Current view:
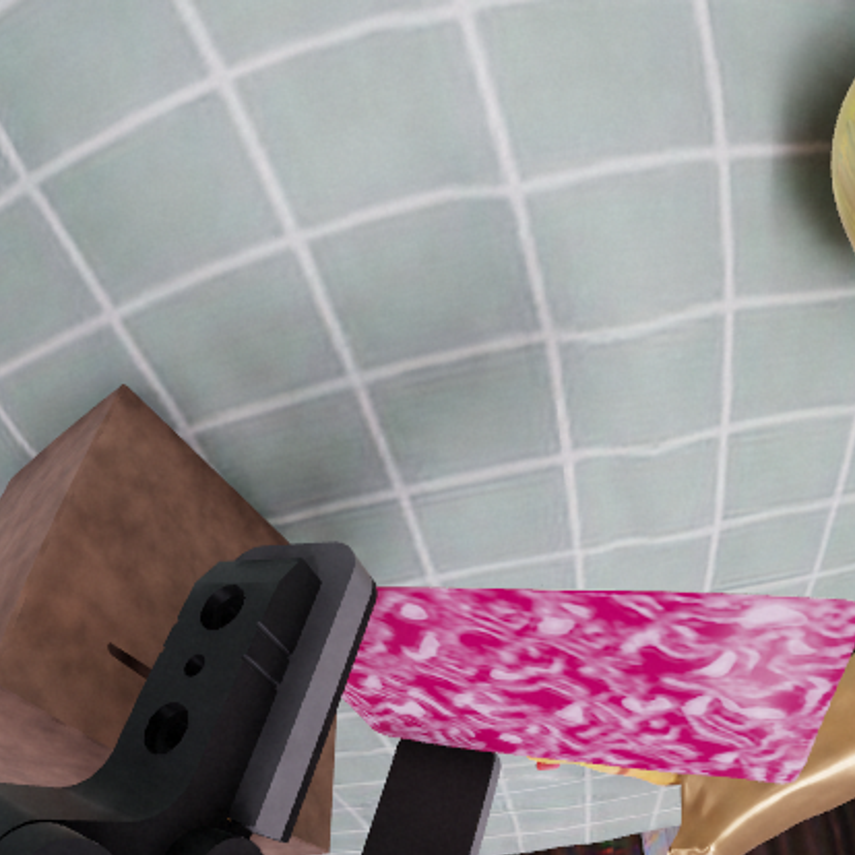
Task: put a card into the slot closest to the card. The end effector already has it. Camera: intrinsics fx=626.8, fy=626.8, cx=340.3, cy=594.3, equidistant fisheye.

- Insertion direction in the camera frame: [-0.83, 0.32, 0.46]
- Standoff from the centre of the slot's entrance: 33 mm
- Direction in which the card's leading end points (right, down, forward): [-0.84, -0.03, 0.54]
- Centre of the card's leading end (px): [315, 673]
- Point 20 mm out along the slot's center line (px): [281, 693]
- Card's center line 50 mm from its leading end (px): [586, 701]

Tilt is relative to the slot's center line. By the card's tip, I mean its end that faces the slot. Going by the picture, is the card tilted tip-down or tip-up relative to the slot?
tip-up

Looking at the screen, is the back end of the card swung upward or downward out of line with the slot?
downward
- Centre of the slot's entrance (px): [212, 714]

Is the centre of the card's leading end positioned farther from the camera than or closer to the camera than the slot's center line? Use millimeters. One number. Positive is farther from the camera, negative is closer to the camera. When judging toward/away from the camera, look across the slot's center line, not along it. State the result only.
-6
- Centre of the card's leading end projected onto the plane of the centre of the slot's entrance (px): [191, 711]

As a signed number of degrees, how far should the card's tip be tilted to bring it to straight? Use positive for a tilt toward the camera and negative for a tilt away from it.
+5°
